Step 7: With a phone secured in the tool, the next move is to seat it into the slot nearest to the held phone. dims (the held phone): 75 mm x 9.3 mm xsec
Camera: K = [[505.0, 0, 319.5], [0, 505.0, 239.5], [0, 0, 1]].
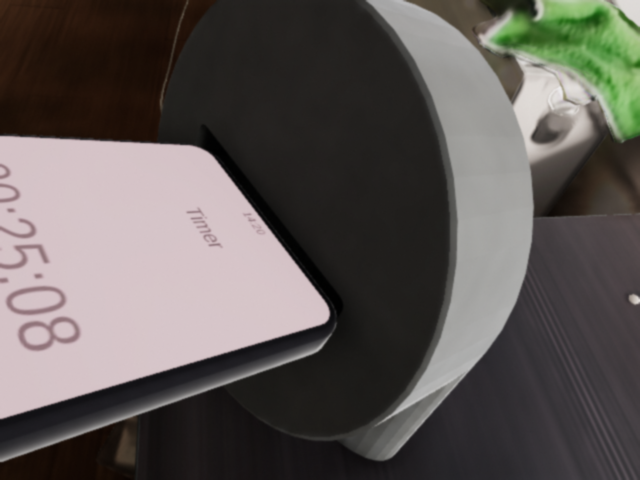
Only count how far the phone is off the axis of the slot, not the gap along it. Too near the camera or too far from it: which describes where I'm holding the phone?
Too near the camera.
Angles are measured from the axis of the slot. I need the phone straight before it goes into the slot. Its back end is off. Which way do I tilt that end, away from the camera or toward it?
Away from the camera.
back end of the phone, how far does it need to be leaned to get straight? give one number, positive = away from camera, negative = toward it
+2°
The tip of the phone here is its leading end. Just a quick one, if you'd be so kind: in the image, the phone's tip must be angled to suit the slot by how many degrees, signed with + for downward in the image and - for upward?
-2°
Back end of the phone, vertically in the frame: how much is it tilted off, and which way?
2°, up
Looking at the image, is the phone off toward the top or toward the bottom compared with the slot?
It's off toward the bottom of the image.
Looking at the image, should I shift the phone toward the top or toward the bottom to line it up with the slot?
Shift it toward the top of the image.
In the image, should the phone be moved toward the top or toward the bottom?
Top
